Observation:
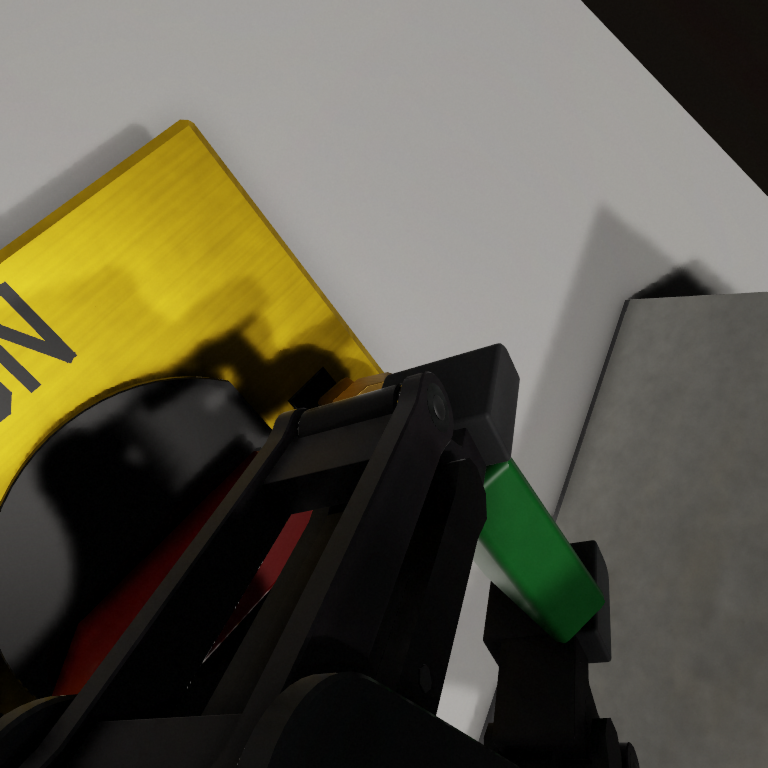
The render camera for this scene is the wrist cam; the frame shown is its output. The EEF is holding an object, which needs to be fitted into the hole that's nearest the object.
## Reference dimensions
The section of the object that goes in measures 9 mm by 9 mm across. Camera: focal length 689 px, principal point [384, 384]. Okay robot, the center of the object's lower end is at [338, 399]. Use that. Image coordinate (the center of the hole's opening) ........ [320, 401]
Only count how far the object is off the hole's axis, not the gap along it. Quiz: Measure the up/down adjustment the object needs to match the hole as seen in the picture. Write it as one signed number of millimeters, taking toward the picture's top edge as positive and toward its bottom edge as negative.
-1.2 mm
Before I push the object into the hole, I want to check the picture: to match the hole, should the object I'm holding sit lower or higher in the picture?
lower
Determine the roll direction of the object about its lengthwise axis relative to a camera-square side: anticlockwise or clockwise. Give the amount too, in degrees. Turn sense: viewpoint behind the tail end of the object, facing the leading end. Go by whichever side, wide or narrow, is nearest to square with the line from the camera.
11 deg clockwise
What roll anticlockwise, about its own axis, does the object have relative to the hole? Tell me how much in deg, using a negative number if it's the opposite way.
1
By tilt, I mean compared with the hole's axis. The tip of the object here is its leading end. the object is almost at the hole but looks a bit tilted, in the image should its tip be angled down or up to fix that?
its tip should be angled down.
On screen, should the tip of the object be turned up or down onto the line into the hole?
down
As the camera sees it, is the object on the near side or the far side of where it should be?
the far side
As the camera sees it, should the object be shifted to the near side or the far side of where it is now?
the near side
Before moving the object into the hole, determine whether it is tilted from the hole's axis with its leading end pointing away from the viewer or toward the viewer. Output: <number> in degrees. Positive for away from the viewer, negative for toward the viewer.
2
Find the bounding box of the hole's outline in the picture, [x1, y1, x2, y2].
[290, 369, 349, 433]
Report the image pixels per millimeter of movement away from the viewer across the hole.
3.9
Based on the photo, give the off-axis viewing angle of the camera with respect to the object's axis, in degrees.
27
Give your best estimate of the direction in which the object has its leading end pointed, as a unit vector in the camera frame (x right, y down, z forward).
[-0.42, -0.27, 0.87]
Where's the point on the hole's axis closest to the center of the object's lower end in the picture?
[328, 403]
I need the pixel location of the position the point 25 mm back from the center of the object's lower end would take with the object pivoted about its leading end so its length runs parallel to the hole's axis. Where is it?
[394, 409]
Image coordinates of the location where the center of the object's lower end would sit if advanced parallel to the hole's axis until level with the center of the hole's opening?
[330, 398]
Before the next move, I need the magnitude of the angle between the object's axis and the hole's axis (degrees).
13
